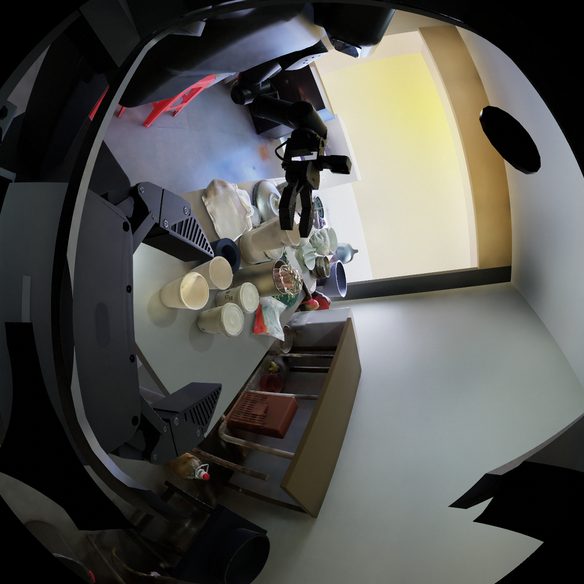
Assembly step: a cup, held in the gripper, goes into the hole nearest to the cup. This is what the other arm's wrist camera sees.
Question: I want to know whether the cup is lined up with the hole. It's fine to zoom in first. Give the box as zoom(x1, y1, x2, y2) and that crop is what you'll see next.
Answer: zoom(190, 180, 310, 300)
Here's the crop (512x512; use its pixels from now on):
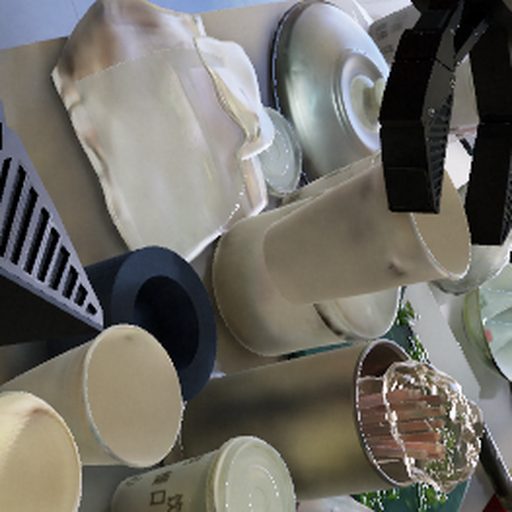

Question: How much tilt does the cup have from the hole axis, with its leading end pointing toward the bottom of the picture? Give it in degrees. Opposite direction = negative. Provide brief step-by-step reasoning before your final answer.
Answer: Leading end at (289,264)
50 mm back along its center line: (361,237)
If it were straight, that would be at (361,246)
The difference has a component of 8.7 px toward the top of the picture
At about 1.76 px/mm, that's 8.7 / 1.76 = 4.9 mm
Its back end leans asin(4.9 / 50) = 6° that way, so its leading end points toward the bottom of the picture
So: 6

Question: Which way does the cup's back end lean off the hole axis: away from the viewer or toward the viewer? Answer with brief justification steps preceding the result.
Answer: If it were straight, the cup would be seen about 57° from end-on
It's seen about 60° from end-on
Its back end leans 60 - 57 = 3° away from the viewer, so its leading end points toward the viewer
So: away

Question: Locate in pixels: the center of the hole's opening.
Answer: (167,323)

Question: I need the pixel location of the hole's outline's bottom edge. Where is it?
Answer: (179,371)

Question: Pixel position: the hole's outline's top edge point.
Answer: (155,275)

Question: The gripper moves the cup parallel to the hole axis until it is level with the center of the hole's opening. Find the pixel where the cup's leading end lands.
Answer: (166,297)
